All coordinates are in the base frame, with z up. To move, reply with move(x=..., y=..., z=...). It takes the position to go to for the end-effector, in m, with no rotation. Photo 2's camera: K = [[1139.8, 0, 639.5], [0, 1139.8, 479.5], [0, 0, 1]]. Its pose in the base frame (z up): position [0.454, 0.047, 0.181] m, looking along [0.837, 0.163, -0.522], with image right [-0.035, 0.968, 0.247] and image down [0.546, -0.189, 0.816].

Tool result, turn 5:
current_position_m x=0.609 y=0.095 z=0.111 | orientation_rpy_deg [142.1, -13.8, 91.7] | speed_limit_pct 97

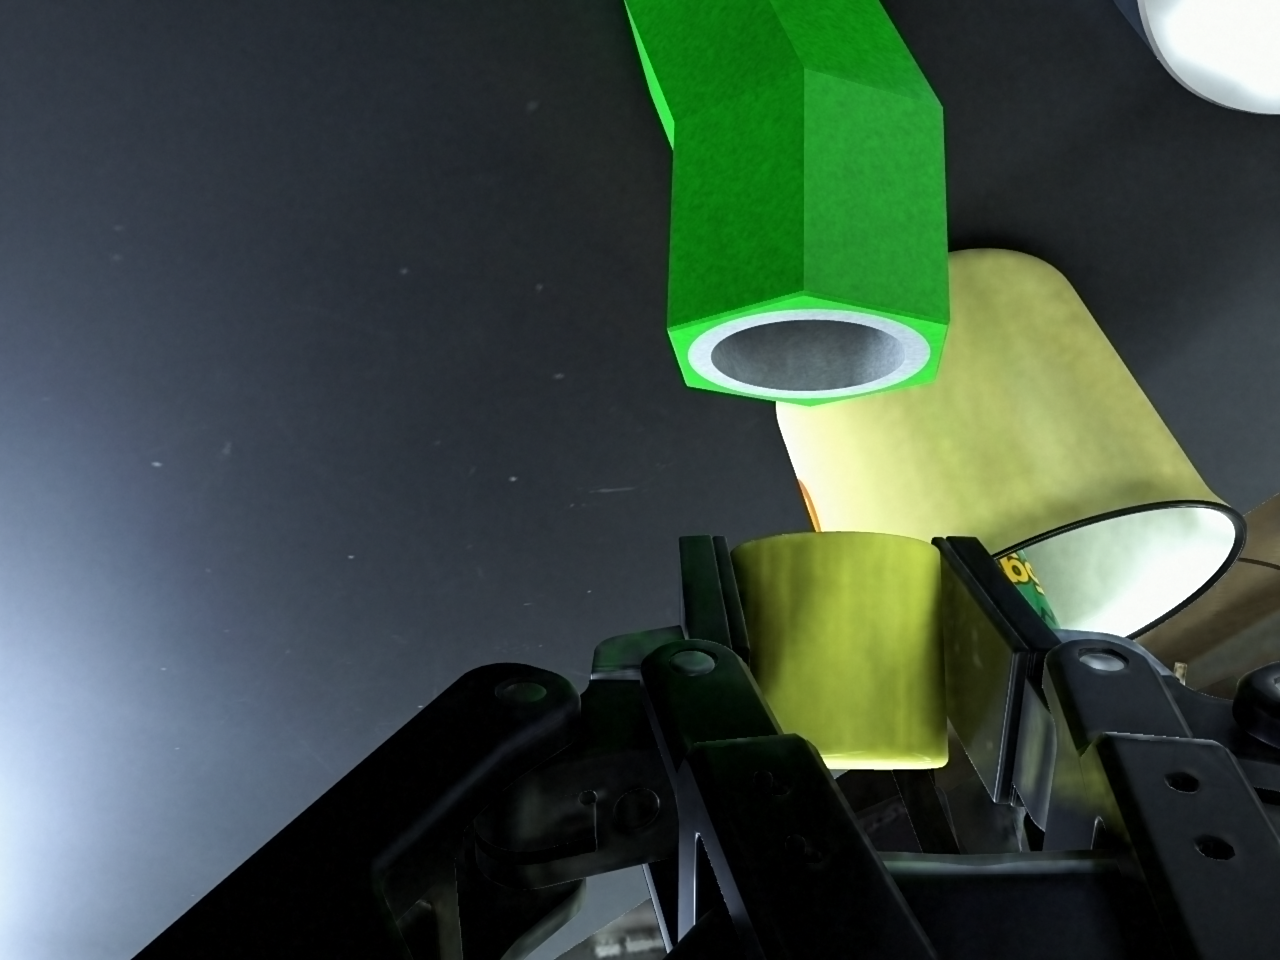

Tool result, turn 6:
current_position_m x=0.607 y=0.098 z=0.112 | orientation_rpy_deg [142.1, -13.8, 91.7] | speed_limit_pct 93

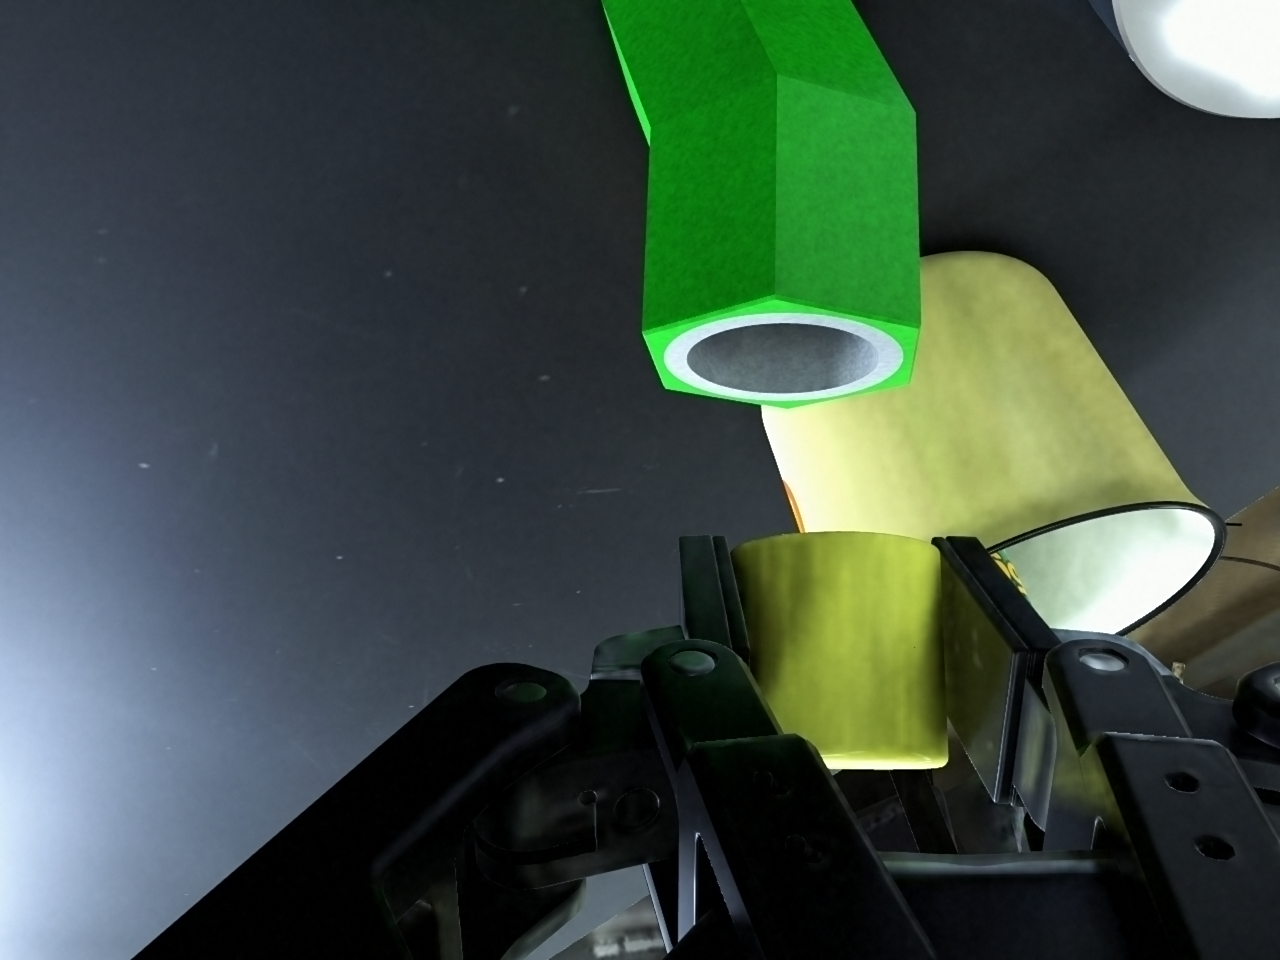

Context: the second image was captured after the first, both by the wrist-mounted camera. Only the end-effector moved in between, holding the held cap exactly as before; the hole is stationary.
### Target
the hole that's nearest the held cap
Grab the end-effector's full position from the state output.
x=0.607 y=0.098 z=0.112
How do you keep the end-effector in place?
move(x=0.607, y=0.098, z=0.112)
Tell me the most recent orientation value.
[142.1, -13.8, 91.7]
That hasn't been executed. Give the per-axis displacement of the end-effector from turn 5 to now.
x=-0.002 y=0.003 z=0.001
